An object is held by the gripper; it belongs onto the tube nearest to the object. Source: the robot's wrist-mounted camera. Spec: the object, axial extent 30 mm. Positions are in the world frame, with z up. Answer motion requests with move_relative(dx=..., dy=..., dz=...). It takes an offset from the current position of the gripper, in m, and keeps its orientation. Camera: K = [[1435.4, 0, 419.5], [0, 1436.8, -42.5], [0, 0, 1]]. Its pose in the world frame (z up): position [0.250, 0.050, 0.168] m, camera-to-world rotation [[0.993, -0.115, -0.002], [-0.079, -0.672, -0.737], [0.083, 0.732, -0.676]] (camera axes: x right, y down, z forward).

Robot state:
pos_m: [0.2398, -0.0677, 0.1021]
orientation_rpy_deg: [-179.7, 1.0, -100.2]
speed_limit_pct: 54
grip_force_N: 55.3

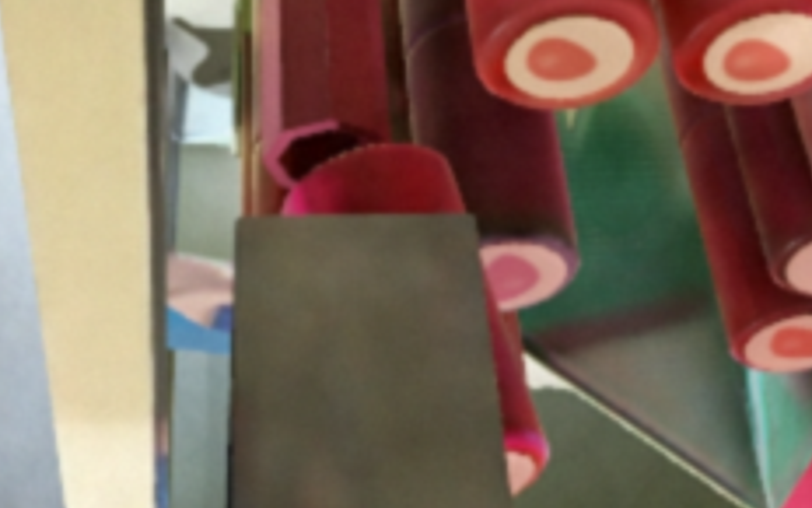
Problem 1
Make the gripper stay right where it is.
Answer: move_relative(dx=0.0000, dy=0.0000, dz=0.0000)
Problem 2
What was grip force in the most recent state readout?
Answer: 55.3 N
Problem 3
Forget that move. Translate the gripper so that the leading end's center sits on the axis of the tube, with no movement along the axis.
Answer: move_relative(dx=-0.0037, dy=-0.0004, dz=0.0000)
